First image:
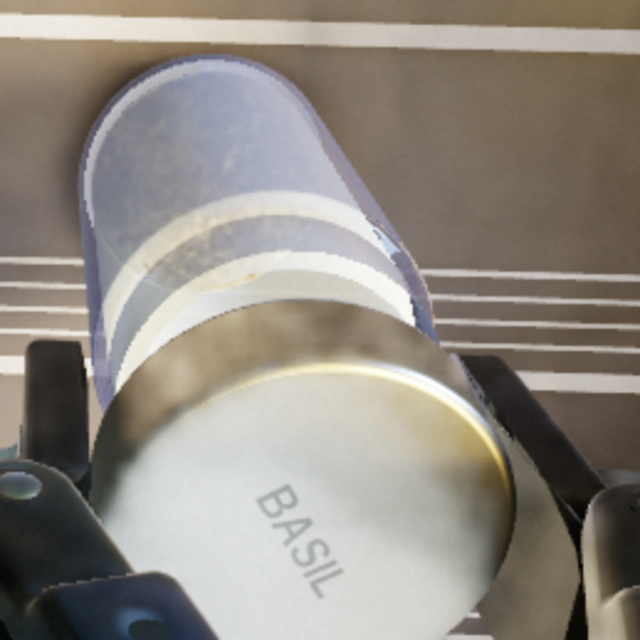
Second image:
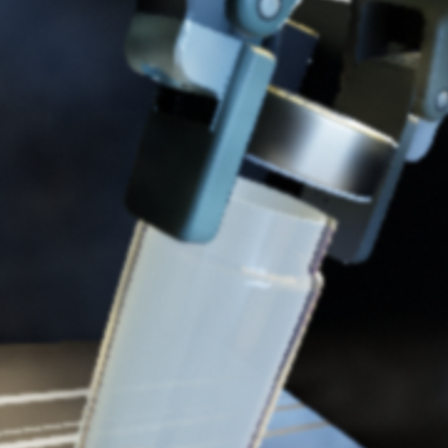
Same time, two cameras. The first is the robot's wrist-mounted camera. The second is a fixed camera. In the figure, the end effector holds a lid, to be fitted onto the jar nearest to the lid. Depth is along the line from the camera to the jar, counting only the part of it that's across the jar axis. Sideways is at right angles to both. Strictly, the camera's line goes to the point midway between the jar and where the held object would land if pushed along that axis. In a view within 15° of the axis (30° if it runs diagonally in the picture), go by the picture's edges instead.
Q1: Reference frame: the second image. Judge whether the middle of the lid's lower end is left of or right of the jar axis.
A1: right
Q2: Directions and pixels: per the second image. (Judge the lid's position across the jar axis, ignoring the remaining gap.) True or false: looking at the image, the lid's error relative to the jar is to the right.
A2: True
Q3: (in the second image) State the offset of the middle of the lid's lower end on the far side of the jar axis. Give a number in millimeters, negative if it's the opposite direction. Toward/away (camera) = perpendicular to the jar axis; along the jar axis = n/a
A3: -2.7
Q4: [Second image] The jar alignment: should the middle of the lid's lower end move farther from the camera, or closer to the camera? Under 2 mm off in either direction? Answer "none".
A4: farther
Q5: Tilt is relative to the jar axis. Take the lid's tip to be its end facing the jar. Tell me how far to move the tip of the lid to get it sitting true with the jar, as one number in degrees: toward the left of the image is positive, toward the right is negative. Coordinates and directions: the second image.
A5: -3.3°
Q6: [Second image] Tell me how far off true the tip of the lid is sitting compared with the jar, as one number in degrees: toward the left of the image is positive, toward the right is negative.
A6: 3.3°
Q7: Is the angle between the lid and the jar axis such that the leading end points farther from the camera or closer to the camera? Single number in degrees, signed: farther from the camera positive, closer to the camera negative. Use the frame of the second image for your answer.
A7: 2.0
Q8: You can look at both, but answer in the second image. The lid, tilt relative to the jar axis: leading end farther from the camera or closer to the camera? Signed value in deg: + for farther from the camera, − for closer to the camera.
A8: 2.0
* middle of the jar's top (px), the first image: [263, 361]
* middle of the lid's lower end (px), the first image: [282, 469]
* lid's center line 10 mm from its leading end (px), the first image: [298, 521]
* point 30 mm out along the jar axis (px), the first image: [304, 483]
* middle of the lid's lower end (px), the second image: [276, 157]
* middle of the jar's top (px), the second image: [234, 241]
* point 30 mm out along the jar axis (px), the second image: [280, 116]
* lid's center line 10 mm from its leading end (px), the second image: [294, 115]
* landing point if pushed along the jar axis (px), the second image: [243, 247]
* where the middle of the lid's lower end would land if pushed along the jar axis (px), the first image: [256, 385]
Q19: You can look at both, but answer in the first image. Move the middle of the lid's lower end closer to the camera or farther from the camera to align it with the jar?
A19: closer
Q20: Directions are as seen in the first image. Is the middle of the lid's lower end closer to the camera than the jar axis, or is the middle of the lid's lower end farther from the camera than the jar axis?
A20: farther
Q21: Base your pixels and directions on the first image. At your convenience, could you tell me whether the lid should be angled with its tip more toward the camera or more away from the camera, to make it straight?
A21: Away
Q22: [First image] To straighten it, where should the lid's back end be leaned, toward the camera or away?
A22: It should be leaned toward the camera.
